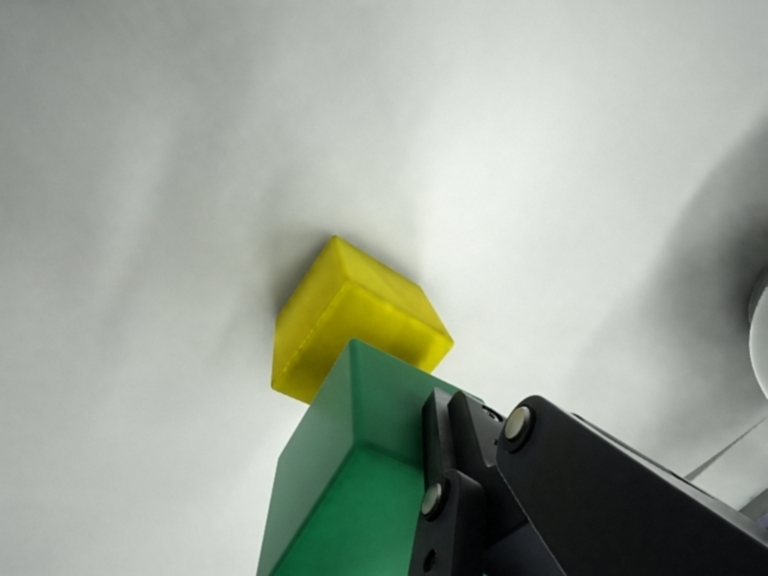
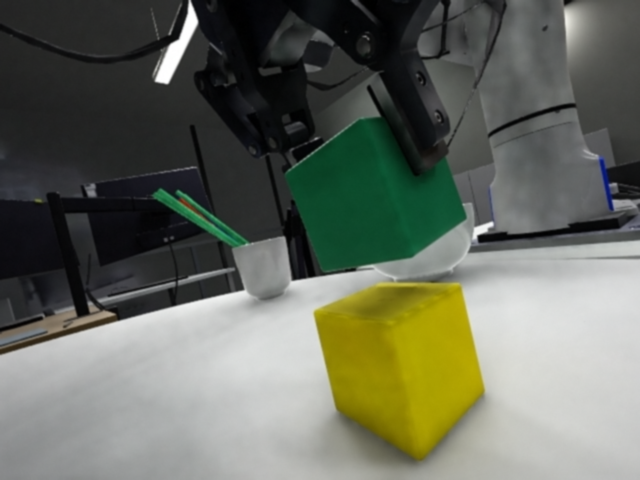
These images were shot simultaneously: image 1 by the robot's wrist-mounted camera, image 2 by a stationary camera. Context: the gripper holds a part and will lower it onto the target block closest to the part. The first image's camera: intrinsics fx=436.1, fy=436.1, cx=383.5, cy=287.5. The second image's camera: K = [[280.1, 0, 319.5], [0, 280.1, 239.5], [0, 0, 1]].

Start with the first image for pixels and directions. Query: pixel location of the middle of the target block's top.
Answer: [365, 366]

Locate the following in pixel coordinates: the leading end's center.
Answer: [380, 428]

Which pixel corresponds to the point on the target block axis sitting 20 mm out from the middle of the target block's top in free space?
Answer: [374, 403]

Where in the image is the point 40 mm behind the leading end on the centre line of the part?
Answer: [396, 533]

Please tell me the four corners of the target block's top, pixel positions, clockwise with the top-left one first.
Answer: [345, 281], [457, 344], [380, 436], [268, 390]

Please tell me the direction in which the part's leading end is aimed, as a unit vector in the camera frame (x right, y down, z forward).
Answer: [-0.10, -0.32, 0.94]

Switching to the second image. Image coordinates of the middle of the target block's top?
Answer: [383, 296]

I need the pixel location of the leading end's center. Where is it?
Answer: [393, 247]

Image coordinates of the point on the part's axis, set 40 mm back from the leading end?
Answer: [362, 164]

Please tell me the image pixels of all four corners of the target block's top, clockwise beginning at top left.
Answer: [311, 310], [380, 281], [462, 282], [388, 322]

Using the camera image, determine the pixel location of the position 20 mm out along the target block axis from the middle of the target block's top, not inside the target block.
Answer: [373, 254]

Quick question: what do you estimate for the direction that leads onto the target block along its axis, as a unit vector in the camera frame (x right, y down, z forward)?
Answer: [0.23, 0.97, 0.01]

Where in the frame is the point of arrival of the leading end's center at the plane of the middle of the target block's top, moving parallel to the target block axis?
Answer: [403, 292]

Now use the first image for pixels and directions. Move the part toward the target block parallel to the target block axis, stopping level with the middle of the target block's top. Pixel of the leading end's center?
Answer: [370, 387]

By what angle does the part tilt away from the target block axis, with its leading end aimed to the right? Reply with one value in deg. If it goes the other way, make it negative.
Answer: 4

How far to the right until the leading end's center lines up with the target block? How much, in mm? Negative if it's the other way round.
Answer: 0

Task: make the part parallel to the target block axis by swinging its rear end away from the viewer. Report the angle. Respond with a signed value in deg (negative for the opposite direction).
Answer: 8

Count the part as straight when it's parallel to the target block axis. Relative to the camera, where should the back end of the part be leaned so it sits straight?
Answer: Away from the camera

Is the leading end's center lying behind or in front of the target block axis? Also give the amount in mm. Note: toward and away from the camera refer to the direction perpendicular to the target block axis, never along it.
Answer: Behind, 10 mm

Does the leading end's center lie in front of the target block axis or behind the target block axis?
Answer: Behind

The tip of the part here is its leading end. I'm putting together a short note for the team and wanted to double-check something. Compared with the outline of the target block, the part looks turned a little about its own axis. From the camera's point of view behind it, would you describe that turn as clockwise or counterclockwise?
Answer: Counterclockwise

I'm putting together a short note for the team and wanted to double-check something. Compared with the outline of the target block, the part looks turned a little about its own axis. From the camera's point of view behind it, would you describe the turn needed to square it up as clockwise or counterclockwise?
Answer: Clockwise

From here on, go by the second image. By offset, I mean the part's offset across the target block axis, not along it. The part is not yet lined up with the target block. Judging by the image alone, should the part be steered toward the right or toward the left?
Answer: Toward the left

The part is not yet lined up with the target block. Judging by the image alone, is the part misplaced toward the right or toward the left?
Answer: Toward the right
